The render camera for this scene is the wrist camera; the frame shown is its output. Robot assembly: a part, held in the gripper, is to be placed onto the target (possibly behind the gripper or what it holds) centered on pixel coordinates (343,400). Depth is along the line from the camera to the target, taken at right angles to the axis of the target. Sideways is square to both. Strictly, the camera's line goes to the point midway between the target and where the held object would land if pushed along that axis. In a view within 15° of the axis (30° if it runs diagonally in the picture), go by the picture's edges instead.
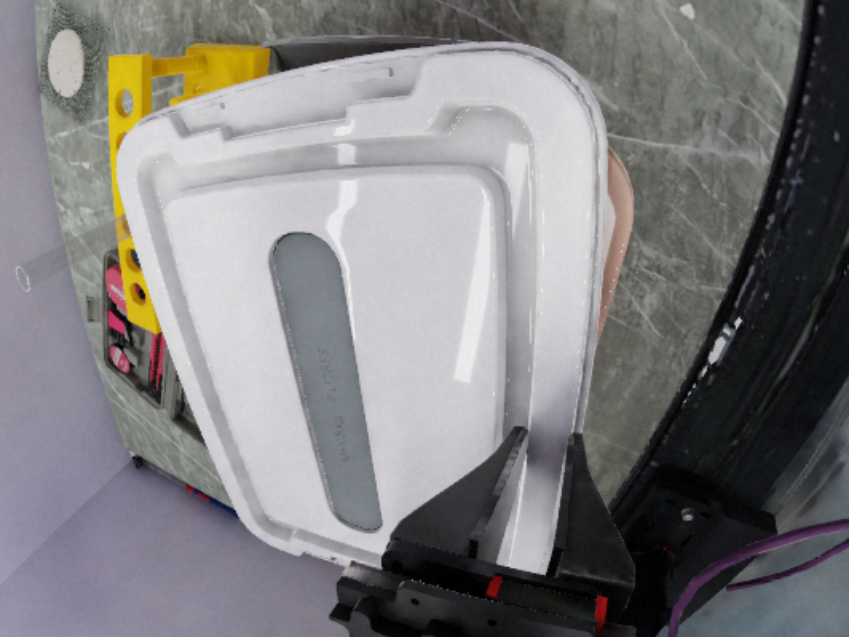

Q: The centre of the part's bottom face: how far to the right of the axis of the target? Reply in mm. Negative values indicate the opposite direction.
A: 0.5
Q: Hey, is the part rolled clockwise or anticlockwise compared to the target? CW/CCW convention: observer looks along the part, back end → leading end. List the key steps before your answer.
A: Across its leading end, its midline runs from (193, 365) to (581, 432)
Matched to the target, that would run from (186, 336) to (570, 466)
So it's rolled about 11° anticlockwise
Answer: anticlockwise
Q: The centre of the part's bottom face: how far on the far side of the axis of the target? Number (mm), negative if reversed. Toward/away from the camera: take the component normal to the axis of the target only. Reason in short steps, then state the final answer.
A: Leading end at (350, 392), target at (343, 400)
Gap along the axis ≈ 3.7 mm
Pushed straight on, it lands at (354, 388)
Its miss has a component of 15.9 px nearer to the camera
Scale that way ≈ 1.38 px/mm
Offset = 15.9 / 1.38 = 11.5 mm
Answer: -11.5
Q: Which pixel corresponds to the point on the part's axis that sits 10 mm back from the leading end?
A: (340, 404)
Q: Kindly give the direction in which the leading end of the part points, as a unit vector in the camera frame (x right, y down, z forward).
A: [0.44, -0.54, 0.72]
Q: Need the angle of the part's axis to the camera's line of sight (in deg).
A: 46 degrees
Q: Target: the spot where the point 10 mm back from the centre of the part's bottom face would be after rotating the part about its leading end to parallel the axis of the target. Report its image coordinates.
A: (341, 404)
